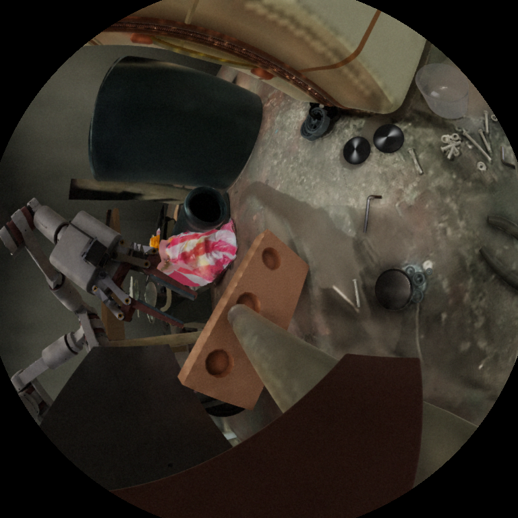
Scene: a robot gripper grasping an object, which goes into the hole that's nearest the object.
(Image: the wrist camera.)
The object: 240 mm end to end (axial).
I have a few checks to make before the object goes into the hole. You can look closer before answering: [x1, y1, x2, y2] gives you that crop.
[190, 250, 320, 380]
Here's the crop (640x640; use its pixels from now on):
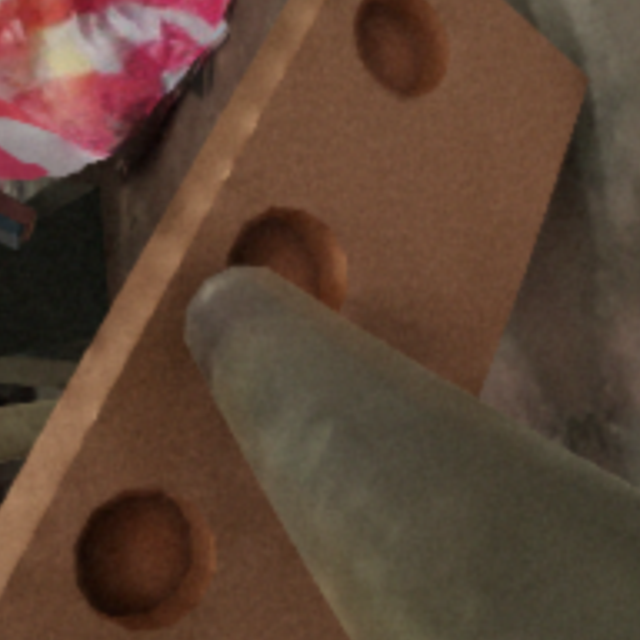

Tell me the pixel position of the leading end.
[244, 324]

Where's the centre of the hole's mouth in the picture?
[289, 275]

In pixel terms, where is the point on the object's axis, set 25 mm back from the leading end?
[267, 352]

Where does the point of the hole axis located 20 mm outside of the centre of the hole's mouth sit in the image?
[333, 267]

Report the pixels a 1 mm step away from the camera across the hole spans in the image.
3.6

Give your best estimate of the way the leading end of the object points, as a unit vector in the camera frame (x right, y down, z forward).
[-0.27, 0.06, 0.96]

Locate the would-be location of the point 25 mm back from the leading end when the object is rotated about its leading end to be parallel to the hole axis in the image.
[301, 319]

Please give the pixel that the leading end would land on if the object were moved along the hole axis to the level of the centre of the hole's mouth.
[228, 325]

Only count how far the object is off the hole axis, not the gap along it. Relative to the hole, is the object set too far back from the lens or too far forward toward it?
Too far forward toward the lens, 18 mm.

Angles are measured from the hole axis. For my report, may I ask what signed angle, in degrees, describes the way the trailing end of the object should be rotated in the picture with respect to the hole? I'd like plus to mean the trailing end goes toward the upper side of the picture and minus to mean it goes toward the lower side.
+13°

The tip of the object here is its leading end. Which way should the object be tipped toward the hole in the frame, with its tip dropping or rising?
dropping

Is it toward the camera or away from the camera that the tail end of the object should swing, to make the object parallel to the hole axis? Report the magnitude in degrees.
18° away

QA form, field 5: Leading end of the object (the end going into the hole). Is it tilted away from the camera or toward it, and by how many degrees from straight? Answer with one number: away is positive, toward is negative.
18°
